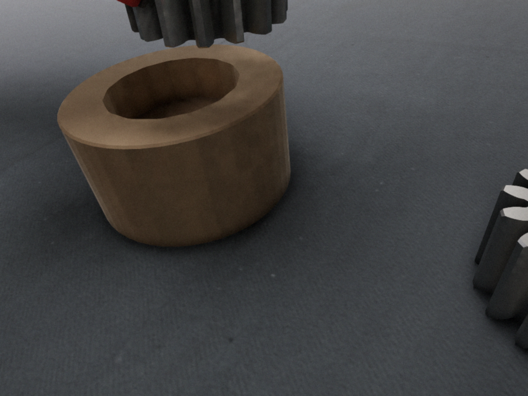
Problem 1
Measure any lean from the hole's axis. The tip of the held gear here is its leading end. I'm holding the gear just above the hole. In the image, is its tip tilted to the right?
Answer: No
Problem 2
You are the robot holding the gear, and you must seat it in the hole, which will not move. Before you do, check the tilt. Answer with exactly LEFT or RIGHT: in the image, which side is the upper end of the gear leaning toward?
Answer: RIGHT
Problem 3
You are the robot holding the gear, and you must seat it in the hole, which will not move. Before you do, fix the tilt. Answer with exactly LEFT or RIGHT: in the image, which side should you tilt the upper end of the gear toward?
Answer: LEFT
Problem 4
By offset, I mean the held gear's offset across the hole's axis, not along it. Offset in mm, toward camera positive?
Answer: 8.3 mm
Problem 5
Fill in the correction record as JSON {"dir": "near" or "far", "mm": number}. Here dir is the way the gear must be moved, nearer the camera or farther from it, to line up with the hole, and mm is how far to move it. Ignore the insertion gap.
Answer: {"dir": "far", "mm": 8.3}
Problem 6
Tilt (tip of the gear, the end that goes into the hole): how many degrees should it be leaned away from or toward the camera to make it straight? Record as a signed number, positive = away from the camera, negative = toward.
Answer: -3°
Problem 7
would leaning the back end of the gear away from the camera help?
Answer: yes
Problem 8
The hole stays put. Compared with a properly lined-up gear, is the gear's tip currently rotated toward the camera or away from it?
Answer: The tip is rotated 3° away from the camera.
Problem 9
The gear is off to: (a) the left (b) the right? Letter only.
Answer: b
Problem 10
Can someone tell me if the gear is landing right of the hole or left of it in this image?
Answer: It's landing right of it.
